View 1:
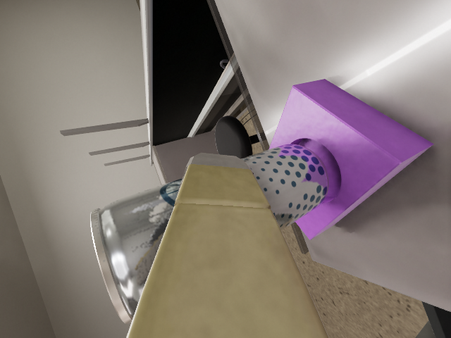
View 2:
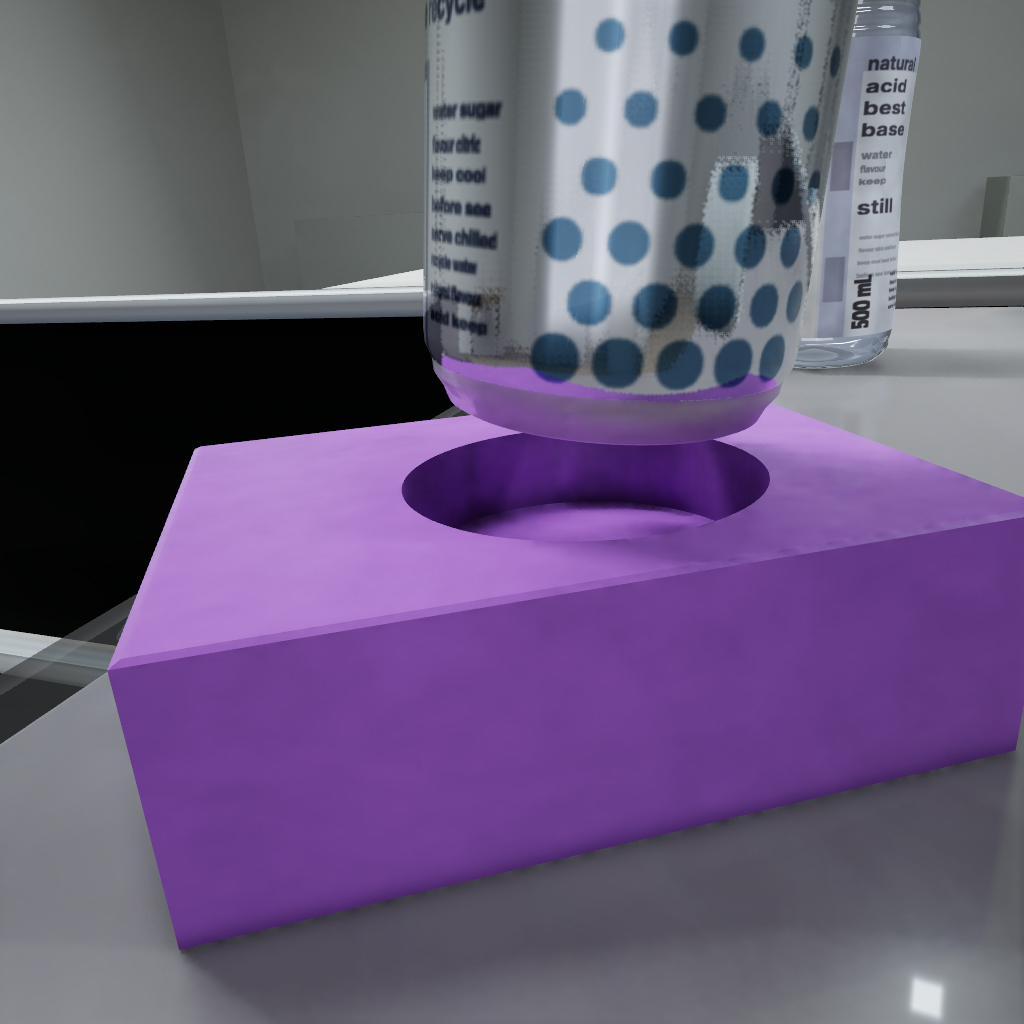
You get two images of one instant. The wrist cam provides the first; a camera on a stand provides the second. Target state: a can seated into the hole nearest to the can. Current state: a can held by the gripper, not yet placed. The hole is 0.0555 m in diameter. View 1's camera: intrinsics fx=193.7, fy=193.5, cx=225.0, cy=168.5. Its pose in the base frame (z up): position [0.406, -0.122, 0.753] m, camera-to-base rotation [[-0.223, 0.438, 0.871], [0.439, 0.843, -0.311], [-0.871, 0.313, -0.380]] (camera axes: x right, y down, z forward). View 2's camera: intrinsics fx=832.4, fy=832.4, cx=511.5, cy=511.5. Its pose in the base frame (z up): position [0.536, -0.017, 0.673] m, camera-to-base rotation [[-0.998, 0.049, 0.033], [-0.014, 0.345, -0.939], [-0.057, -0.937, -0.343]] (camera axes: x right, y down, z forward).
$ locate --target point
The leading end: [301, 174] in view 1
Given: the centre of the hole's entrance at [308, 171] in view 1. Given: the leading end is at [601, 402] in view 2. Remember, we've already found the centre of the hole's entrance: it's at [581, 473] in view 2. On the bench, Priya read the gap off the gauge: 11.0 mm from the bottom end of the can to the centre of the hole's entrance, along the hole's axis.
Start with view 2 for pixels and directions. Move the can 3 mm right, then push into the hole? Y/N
No. That move goes the wrong way. Tilt the can's rear end 6° left, pivoting on its leading end. Move the can 3 mm left. Then push it straight in.
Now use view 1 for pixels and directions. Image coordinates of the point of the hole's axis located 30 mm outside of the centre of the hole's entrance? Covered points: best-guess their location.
[280, 183]
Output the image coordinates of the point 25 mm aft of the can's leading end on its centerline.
[278, 184]
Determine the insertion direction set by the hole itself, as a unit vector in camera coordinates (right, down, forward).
[0.87, -0.31, 0.38]
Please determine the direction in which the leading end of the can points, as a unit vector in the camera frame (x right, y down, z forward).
[0.83, -0.29, 0.48]
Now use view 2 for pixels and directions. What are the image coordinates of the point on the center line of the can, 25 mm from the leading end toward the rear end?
[616, 225]
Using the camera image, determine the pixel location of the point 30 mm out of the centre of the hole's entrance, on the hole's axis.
[575, 271]
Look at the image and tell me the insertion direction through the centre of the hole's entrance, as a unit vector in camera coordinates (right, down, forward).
[0.06, 0.94, 0.34]
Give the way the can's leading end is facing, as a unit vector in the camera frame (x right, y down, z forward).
[-0.05, 0.93, 0.37]
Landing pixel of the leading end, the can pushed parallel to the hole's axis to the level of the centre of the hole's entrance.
[602, 472]
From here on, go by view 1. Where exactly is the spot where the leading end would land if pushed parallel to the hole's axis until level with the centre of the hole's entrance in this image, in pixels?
[311, 170]
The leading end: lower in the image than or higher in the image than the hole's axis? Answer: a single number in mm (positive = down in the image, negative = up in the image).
0
